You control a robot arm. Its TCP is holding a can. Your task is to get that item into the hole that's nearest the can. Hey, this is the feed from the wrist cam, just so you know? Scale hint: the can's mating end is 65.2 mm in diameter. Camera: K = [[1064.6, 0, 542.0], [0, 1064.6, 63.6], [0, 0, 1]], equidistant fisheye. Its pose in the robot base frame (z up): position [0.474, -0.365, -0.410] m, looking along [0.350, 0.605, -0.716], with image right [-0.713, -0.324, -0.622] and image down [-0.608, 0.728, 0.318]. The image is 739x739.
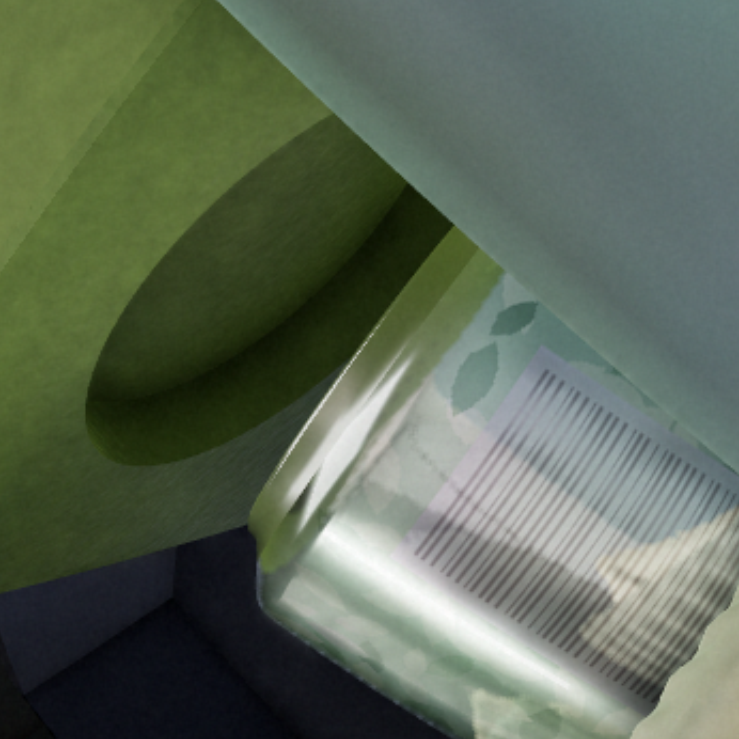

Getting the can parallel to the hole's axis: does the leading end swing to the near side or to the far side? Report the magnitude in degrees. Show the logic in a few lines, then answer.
If it were straight, the can would be seen about 74° from end-on
It's seen about 86° from end-on
Its back end leans 86 - 74 = 12° to the far side, so its leading end points to the near side
Answer: Far side, 12°

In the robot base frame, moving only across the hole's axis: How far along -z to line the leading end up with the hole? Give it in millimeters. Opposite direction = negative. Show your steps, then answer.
Move right ≈ 0.9 mm, along [0.00, -0.52, -0.86]
Move to the far side ≈ -0.8 mm, along [0.00, 0.86, -0.52]
z: 0.9 × -0.86 + -0.8 × -0.52 = -0.4 mm
Answer: +0.4

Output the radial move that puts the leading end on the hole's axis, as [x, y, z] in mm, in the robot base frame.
[0.0, -1.2, -0.4]

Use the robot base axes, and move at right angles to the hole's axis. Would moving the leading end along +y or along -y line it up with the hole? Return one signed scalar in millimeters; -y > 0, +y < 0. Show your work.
Move right ≈ 0.9 mm, along [0.00, -0.52, -0.86]
Move to the far side ≈ -0.8 mm, along [0.00, 0.86, -0.52]
y: 0.9 × -0.52 + -0.8 × 0.86 = -1.2 mm
Answer: +1.2

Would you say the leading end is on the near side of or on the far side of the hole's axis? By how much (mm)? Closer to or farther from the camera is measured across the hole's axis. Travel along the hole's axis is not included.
Far side, 0.8 mm

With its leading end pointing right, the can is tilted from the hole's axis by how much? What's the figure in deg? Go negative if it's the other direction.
-10

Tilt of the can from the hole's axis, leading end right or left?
Left

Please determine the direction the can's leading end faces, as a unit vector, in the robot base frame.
[0.96, -0.09, 0.26]

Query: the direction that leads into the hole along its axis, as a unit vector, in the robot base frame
[1.00, 0.00, 0.00]
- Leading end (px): [369, 359]
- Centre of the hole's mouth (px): [310, 286]
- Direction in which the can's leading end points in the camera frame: [-0.82, -0.57, 0.09]
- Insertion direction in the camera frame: [-0.71, -0.61, 0.35]
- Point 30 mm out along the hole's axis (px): [478, 459]
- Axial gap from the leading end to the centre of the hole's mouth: 11.9 mm
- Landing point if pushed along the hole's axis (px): [306, 293]
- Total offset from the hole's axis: 1.2 mm
